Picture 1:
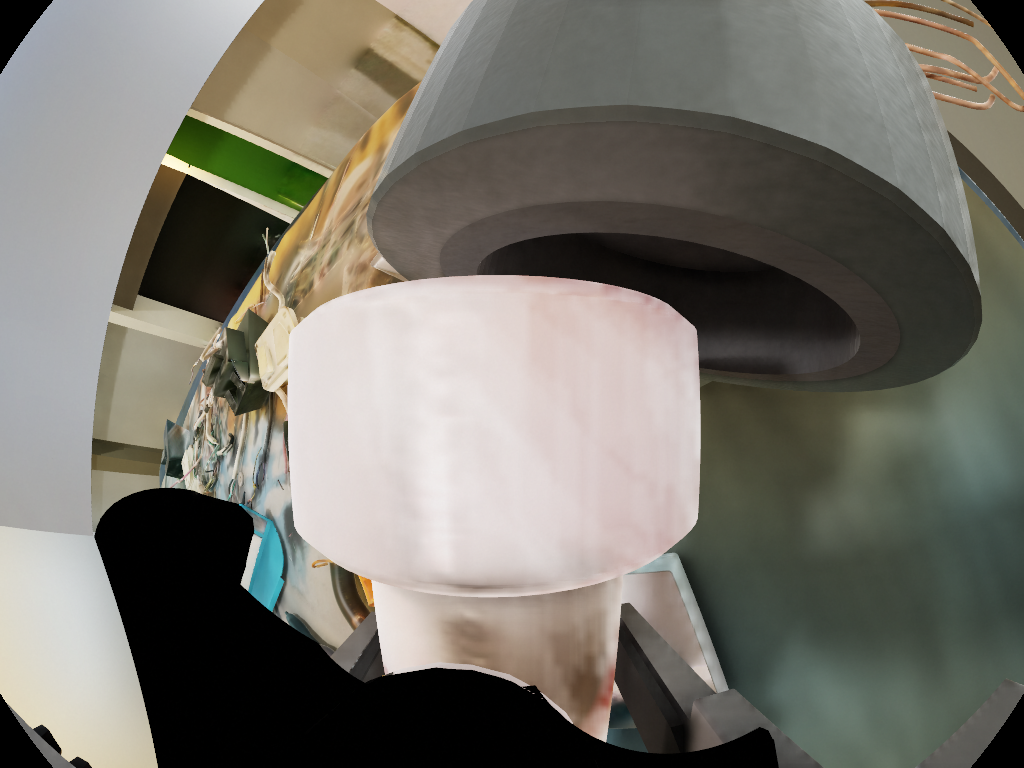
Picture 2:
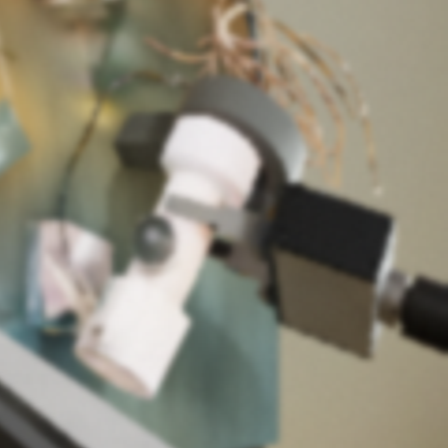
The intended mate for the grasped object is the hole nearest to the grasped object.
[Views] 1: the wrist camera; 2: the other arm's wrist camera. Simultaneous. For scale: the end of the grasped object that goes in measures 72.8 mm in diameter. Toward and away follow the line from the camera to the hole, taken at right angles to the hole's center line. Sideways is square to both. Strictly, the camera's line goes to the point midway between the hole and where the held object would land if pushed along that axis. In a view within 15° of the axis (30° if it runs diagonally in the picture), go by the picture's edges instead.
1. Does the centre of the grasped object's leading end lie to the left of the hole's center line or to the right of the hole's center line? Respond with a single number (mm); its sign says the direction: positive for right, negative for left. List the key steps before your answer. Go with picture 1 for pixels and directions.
Leading end at [493, 330], hole at [665, 326]
Gap along the axis ≈ 8.5 mm
Pushed straight in, it lands at [503, 287]
Its miss has a component of 168.1 px left
Scale that way ≈ 5.3 px/mm
Offset = 168.1 / 5.3 = 31.7 mm
Final answer: -31.7
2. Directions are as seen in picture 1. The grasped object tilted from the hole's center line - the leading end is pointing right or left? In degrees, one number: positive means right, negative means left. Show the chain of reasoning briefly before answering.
Leading end at [493, 330]
50 mm back along its center line: [497, 588]
If it were straight, that would be at [435, 579]
The difference has a component of 62.1 px right
At about 5.07 px/mm, that's 62.1 / 5.07 = 12.2 mm
Its rear end leans asin(12.2 / 50) = 14° that way, so its leading end points left
Final answer: -14
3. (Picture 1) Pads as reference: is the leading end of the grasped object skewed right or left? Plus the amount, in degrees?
Right, 2°
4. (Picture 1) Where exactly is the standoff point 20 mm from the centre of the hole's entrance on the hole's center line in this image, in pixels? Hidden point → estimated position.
[644, 429]
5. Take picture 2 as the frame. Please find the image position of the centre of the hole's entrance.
[226, 164]
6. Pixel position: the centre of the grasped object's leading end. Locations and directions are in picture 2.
[218, 142]
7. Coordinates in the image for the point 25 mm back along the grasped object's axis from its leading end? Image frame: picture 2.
[206, 171]
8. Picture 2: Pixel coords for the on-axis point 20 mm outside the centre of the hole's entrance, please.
[216, 183]
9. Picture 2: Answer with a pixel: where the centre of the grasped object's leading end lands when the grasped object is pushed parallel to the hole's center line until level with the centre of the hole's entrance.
[222, 134]
